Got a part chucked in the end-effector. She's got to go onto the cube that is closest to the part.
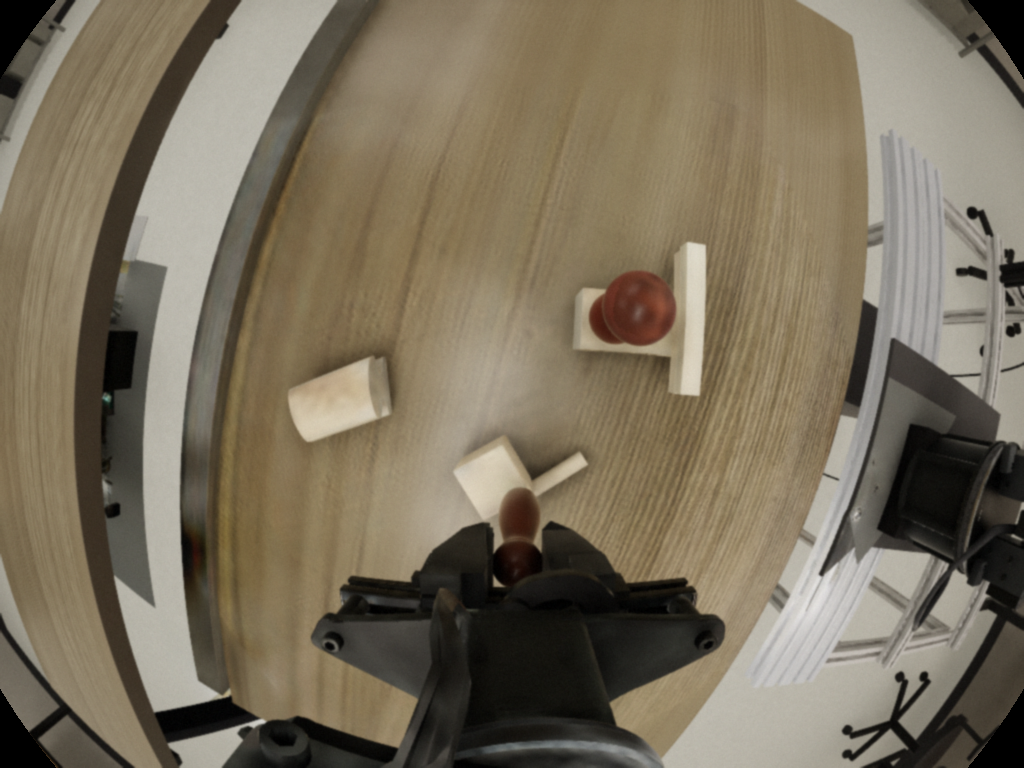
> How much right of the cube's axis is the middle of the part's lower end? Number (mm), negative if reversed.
14.5

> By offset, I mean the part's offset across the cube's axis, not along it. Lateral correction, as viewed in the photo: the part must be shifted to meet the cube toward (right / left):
Left

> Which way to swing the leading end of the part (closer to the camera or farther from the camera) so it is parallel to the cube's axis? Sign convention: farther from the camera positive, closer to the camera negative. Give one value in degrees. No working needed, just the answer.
-1

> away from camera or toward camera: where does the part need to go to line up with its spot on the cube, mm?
toward camera, 6.9 mm

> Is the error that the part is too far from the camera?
Yes
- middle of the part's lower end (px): [520, 503]
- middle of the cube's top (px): [492, 484]
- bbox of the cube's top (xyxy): [452, 444, 533, 521]
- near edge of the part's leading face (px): [522, 486]
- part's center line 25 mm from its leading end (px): [519, 522]
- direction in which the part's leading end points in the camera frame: [0.03, -0.06, 1.00]
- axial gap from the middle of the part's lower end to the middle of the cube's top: 3.3 mm
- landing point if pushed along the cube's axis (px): [520, 500]
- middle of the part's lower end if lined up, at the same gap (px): [492, 486]
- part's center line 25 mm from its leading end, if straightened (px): [519, 523]
